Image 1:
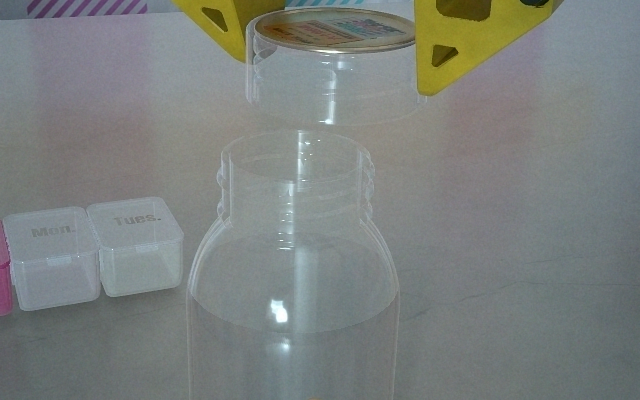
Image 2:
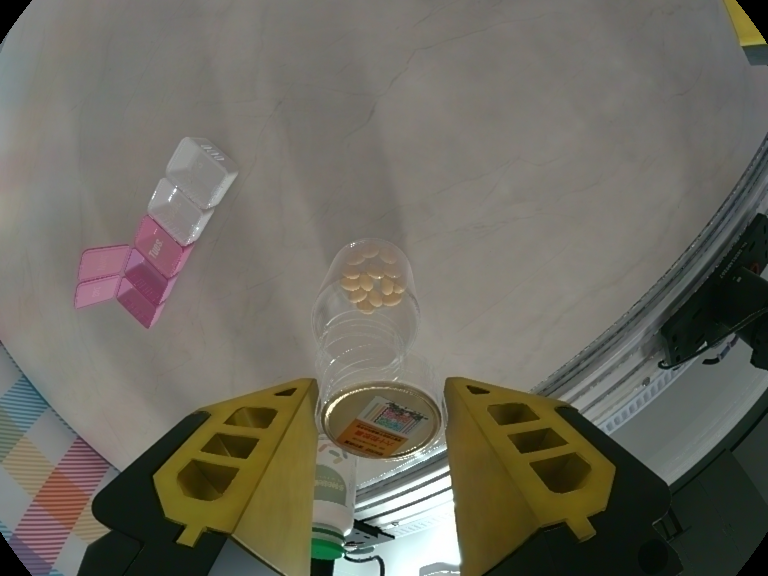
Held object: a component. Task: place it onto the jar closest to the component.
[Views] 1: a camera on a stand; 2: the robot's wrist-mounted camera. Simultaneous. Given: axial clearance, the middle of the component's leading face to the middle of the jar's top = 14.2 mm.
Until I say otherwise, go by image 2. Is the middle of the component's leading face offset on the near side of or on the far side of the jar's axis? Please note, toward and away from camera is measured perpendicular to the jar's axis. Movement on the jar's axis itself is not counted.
Near side
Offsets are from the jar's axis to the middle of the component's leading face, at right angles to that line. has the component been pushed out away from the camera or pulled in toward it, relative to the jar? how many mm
pulled in toward the camera, 2.8 mm
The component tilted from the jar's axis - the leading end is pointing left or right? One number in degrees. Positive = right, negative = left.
0
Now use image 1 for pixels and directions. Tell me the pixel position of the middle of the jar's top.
(296, 153)
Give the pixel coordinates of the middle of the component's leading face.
(336, 95)
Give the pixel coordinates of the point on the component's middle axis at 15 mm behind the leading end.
(338, 26)
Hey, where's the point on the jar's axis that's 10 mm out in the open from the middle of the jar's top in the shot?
(297, 111)
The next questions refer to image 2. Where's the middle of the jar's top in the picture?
(359, 369)
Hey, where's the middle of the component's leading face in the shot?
(381, 391)
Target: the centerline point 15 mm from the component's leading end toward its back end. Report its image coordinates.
(381, 426)
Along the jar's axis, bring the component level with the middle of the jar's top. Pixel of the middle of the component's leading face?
(382, 365)
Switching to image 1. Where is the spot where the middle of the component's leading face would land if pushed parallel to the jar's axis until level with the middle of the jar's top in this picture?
(333, 157)
